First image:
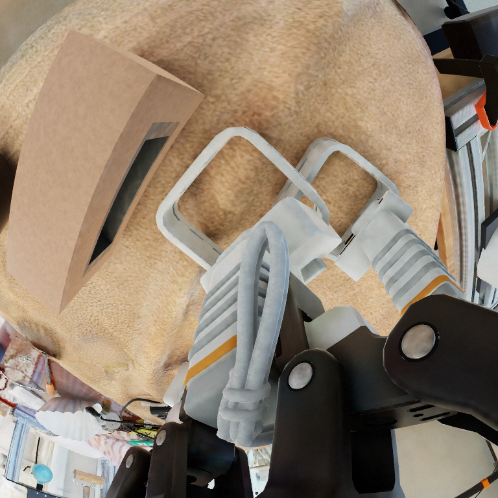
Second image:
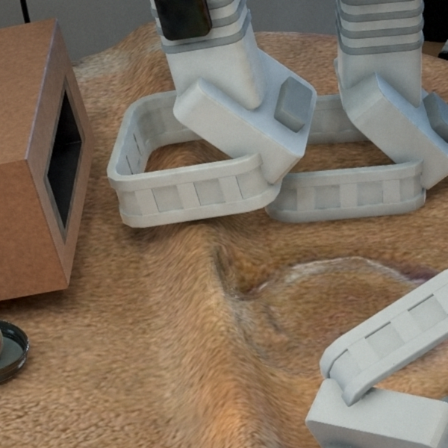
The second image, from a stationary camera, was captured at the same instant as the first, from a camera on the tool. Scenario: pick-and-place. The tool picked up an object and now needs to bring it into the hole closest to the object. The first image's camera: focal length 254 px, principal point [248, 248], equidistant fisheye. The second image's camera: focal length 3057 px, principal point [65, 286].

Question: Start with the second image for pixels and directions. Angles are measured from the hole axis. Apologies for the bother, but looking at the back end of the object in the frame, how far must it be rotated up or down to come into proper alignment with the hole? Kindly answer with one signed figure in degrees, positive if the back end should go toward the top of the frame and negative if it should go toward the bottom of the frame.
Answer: +2°

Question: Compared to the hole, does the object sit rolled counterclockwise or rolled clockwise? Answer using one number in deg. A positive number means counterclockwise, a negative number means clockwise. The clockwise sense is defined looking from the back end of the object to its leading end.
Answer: 1

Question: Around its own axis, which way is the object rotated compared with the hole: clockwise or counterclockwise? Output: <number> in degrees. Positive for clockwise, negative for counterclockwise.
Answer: -1

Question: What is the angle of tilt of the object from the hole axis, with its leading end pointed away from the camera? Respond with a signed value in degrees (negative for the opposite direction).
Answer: 5

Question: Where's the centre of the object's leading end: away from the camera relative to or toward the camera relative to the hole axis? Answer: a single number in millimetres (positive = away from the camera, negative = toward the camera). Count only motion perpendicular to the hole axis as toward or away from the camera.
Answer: 37

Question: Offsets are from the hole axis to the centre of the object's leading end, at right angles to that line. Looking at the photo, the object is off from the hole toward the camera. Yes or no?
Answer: No

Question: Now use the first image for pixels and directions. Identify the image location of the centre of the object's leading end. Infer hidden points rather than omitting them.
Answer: [191, 167]

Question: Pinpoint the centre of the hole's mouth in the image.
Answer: [123, 202]

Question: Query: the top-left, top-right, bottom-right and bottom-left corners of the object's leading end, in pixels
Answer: [223, 126], [231, 126], [169, 199], [153, 213]

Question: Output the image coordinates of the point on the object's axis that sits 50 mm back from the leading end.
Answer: [257, 224]

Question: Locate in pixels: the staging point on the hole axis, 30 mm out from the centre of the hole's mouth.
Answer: [168, 234]

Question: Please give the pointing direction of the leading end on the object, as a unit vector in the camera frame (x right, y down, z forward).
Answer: [-0.73, -0.62, -0.27]

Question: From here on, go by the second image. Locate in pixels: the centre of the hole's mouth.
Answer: [65, 158]

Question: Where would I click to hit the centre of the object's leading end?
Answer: [123, 163]

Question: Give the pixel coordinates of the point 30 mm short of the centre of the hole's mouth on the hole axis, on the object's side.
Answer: [128, 146]

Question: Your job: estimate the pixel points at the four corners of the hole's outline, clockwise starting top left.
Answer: [65, 88], [82, 141], [64, 230], [47, 175]

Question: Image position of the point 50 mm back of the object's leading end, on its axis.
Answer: [225, 147]

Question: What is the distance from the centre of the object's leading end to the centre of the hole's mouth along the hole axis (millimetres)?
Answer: 18 mm

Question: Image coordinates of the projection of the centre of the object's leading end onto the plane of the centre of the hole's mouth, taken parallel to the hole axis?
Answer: [85, 170]

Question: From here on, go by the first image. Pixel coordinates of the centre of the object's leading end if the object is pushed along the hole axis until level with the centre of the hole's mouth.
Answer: [166, 149]
